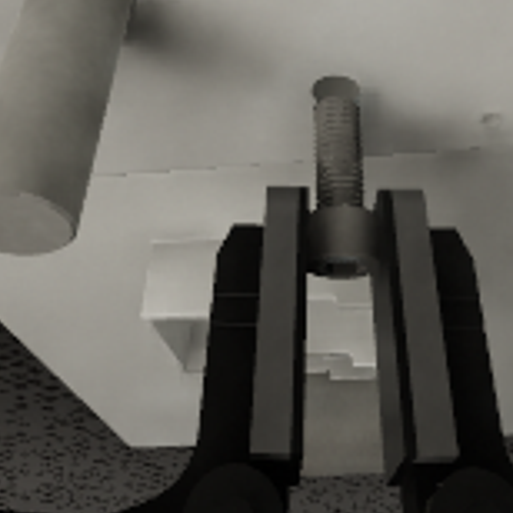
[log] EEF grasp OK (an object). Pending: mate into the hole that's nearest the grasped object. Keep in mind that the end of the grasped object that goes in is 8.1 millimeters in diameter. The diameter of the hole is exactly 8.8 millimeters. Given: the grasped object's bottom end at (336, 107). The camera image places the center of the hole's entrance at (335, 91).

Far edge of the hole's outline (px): (336, 105)
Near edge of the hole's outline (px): (335, 75)
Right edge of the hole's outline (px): (359, 90)
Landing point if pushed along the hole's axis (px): (335, 84)
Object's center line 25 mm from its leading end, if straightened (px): (340, 236)
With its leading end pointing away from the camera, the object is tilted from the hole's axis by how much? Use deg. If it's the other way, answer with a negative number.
-9
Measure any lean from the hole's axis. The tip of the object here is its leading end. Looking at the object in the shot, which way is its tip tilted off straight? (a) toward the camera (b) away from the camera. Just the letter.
a
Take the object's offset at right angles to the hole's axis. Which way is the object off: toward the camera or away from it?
Toward the camera, 1.9 mm.
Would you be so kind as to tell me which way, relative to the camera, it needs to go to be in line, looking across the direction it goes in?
Away from the camera
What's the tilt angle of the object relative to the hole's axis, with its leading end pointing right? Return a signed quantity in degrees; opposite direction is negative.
0
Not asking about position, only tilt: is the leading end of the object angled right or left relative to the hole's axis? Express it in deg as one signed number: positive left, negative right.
0
